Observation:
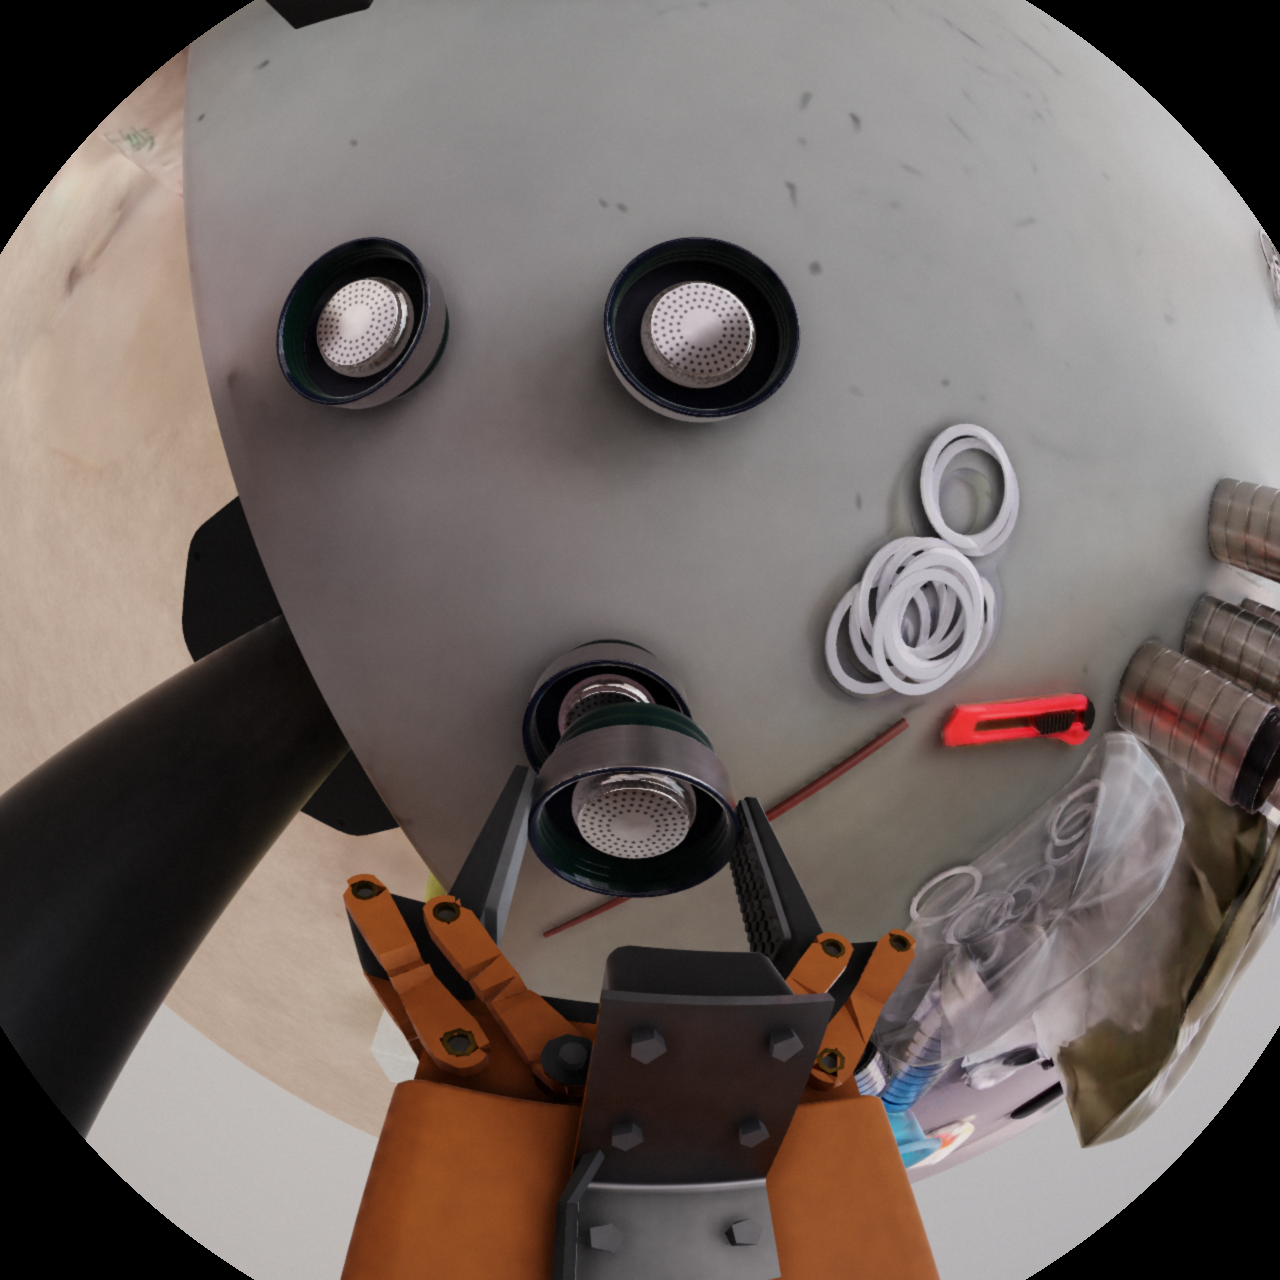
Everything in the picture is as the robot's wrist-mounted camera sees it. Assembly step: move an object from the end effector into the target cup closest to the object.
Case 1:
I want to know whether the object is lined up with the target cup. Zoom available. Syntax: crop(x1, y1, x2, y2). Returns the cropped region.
crop(480, 570, 820, 910)
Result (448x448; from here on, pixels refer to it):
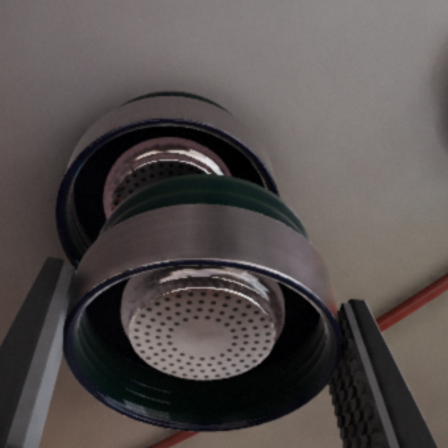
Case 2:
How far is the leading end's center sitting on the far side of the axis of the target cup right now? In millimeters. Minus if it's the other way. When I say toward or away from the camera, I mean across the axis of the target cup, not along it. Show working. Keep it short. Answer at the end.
Leading end at (204, 256), target cup at (168, 224)
Gap along the axis ≈ 13.7 mm
Pushed straight in, it lands at (203, 232)
Its miss has a component of 7.5 px further from the camera
Scale that way ≈ 2.87 px/mm
Offset = 7.5 / 2.87 = 2.6 mm
=> +2.6
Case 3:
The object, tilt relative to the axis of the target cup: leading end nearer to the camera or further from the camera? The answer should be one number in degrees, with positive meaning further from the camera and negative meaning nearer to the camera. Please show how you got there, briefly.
Leading end at (204, 256)
30 mm back along its center line: (202, 338)
If it were straight, that would be at (207, 322)
The difference has a component of 17.0 px further from the camera
At about 3.09 px/mm, that's 17.0 / 3.09 = 5.5 mm
Its rear end leans asin(5.5 / 30) = 11° that way, so its leading end points nearer to the camera
=> -11
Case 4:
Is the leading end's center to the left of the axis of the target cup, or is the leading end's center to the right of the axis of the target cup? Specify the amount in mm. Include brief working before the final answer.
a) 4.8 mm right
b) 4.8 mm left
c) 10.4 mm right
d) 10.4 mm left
Leading end at (204, 256), target cup at (168, 224)
Gap along the axis ≈ 13.7 mm
Pushed straight in, it lands at (203, 232)
Its miss has a component of 34.9 px to the right
Scale that way ≈ 3.35 px/mm
Offset = 34.9 / 3.35 = 10.4 mm
=> c
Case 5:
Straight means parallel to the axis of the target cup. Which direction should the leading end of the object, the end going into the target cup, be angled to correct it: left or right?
left
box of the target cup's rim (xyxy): [61, 124, 275, 310]
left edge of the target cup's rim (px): (60, 222)
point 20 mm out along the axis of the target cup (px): (166, 261)
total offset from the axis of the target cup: 10.7 mm
